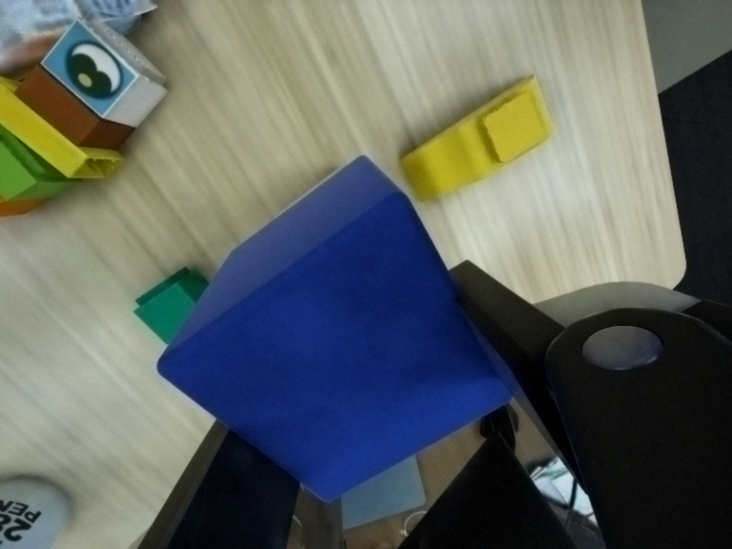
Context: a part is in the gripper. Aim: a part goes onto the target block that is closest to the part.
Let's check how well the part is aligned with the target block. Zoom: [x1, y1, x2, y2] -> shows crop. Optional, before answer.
[150, 100, 520, 470]
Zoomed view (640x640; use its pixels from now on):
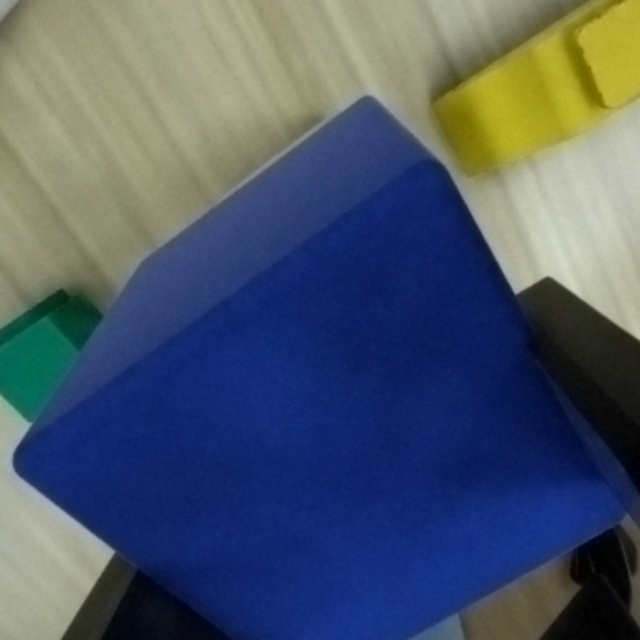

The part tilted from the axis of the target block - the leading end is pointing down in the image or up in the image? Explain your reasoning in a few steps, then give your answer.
Leading end at [331, 293]
50 mm back along its center line: [357, 479]
If it were straight, that would be at [355, 425]
The difference has a component of 56.3 px down in the image
At about 8.06 px/mm, that's 56.3 / 8.06 = 7.0 mm
Its back end leans asin(7.0 / 50) = 8° that way, so its leading end points up in the image
Answer: Up

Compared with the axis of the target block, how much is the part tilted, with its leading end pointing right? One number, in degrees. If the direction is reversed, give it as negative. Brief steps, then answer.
Leading end at [331, 293]
50 mm back along its center line: [357, 479]
If it were straight, that would be at [355, 425]
The difference has a component of 1.8 px right
At about 9.19 px/mm, that's 1.8 / 9.19 = 0.2 mm
Its back end leans asin(0.2 / 50) = 0° that way
Answer: 0

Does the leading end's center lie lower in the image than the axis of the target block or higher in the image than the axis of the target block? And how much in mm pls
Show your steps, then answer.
Leading end at [331, 293], target block at [330, 252]
Gap along the axis ≈ 65.4 mm
Pushed straight on, it lands at [320, 232]
Its miss has a component of 20.0 px up in the image
Scale that way ≈ 3.23 px/mm
Offset = 20.0 / 3.23 = 6.2 mm
Answer: 6.2 mm higher

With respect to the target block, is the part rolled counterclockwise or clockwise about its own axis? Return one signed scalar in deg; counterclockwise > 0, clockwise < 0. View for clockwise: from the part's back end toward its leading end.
0

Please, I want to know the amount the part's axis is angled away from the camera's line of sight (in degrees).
25

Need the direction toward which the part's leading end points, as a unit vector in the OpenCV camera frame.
[-0.13, -0.43, 0.90]

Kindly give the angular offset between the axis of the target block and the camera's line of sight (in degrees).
12

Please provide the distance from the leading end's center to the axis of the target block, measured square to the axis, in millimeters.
6.8
